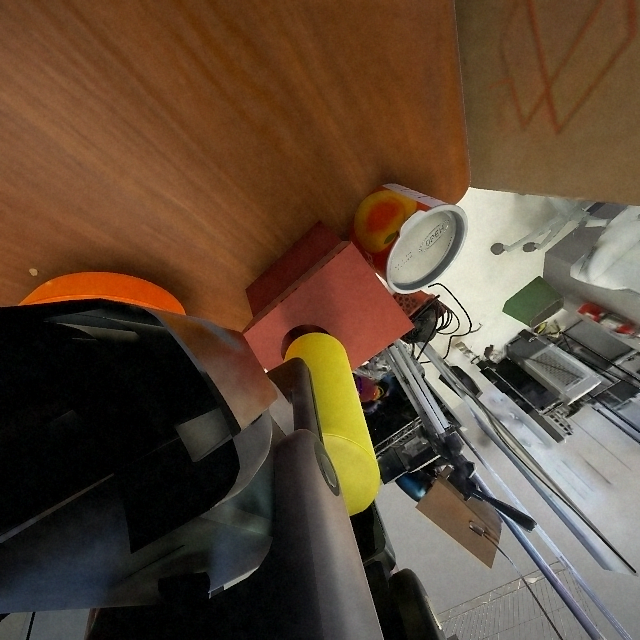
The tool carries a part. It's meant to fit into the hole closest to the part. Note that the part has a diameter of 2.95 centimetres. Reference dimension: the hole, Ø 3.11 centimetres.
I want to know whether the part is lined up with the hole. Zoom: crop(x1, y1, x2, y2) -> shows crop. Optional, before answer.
crop(230, 270, 410, 450)
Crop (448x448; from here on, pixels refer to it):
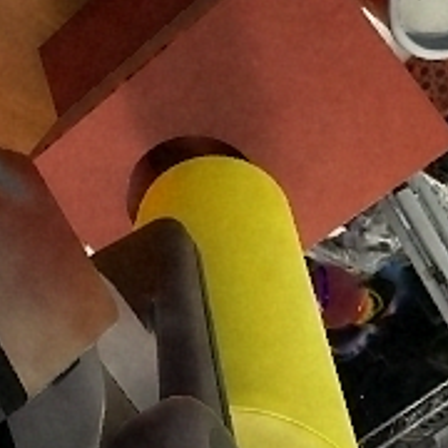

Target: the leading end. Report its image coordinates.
(214, 227)

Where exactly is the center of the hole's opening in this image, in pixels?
(194, 199)

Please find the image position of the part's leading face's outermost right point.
(291, 229)

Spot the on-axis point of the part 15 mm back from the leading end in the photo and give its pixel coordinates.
(214, 270)

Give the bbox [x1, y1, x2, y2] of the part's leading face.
[137, 155, 291, 293]

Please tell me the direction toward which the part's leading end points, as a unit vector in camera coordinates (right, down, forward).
[-0.02, -0.31, 0.95]

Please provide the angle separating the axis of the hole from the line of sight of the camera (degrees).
27

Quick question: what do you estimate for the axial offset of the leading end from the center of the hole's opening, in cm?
2.0

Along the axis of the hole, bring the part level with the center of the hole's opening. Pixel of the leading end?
(214, 182)

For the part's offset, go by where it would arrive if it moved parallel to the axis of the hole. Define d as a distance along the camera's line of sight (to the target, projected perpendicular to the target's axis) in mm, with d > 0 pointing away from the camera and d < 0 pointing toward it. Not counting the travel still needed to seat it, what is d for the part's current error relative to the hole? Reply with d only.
-4

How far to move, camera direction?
4 mm away from the camera.

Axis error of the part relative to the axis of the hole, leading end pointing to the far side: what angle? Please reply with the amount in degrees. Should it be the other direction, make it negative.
1

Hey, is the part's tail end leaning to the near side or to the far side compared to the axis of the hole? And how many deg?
1 deg to the near side
